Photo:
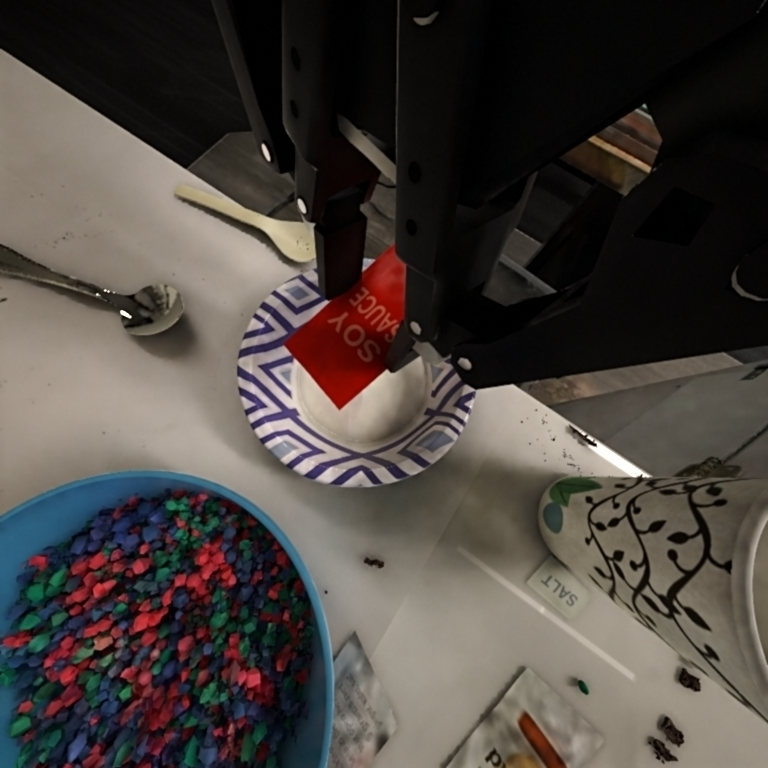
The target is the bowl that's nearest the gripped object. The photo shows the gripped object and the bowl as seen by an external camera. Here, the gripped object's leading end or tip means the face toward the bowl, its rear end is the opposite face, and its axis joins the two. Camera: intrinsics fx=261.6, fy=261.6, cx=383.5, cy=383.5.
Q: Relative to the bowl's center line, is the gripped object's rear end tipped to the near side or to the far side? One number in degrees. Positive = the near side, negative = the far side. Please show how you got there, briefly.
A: Leading end at (373, 322)
10 mm back along its center line: (369, 315)
If it were straight, that would be at (373, 312)
The difference has a component of 2.6 px to the near side
At about 1.96 px/mm, that's 2.6 / 1.96 = 1.3 mm
Its rear end leans asin(1.3 / 10) = 7° that way, so its leading end points to the far side
Answer: +7

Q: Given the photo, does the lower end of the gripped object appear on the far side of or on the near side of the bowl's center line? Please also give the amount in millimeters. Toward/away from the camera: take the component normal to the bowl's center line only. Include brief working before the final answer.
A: Leading end at (373, 322), bowl at (362, 361)
Gap along the axis ≈ 34.2 mm
Pushed straight in, it lands at (373, 346)
Its miss has a component of 14.1 px to the far side
Scale that way ≈ 1.52 px/mm
Offset = 14.1 / 1.52 = 9.3 mm
Answer: 9.3 mm to the far side

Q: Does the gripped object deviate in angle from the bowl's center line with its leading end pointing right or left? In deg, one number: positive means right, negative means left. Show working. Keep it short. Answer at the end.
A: Leading end at (373, 322)
10 mm back along its center line: (369, 315)
If it were straight, that would be at (373, 312)
The difference has a component of 4.7 px left
At about 2.15 px/mm, that's 4.7 / 2.15 = 2.2 mm
Its rear end leans asin(2.2 / 10) = 13° that way, so its leading end points right
Answer: +13
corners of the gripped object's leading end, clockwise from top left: (284, 344), (410, 231), (473, 297), (337, 413)
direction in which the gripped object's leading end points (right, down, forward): [0.16, 0.08, 0.98]
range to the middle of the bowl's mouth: 16.4 cm
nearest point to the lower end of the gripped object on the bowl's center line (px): (360, 339)
